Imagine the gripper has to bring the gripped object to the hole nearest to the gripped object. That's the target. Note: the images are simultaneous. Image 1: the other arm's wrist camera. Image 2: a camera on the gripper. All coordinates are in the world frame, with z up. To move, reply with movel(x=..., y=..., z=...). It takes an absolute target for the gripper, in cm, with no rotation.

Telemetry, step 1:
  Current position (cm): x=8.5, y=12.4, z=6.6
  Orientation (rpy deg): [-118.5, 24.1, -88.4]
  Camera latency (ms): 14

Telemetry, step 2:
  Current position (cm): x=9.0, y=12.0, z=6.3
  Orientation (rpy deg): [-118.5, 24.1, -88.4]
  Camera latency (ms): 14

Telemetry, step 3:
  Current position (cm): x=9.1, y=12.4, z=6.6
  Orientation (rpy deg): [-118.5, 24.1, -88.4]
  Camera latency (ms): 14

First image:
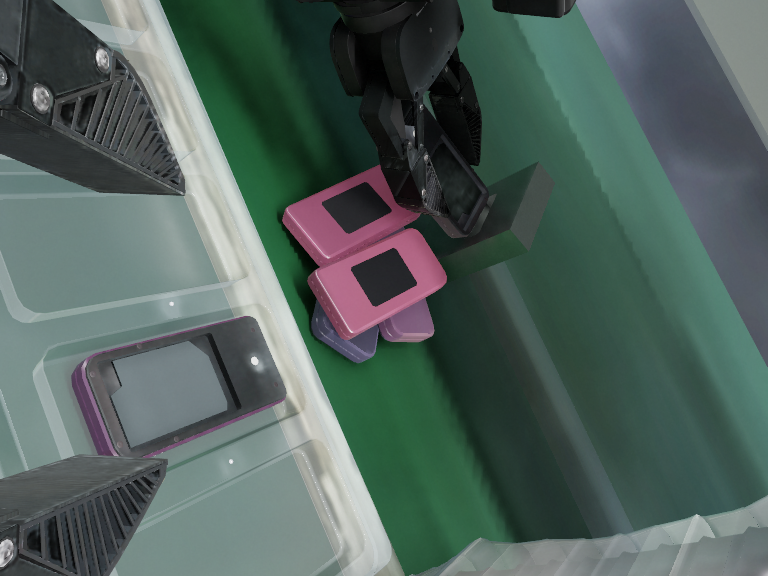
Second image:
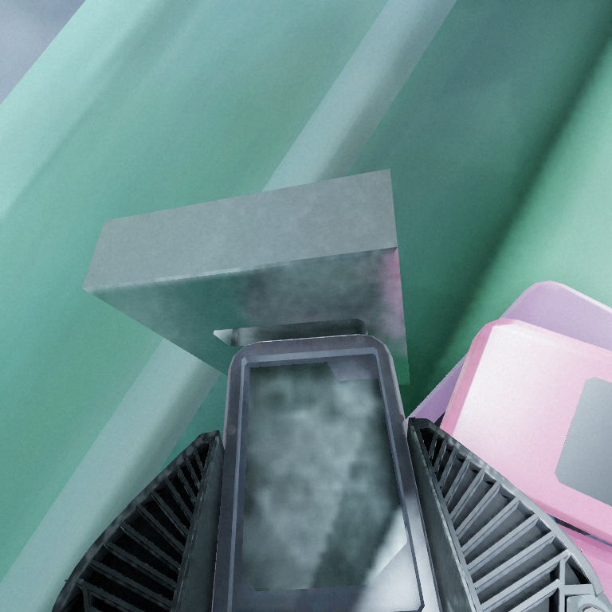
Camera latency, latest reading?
14 ms
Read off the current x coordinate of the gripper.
9.1
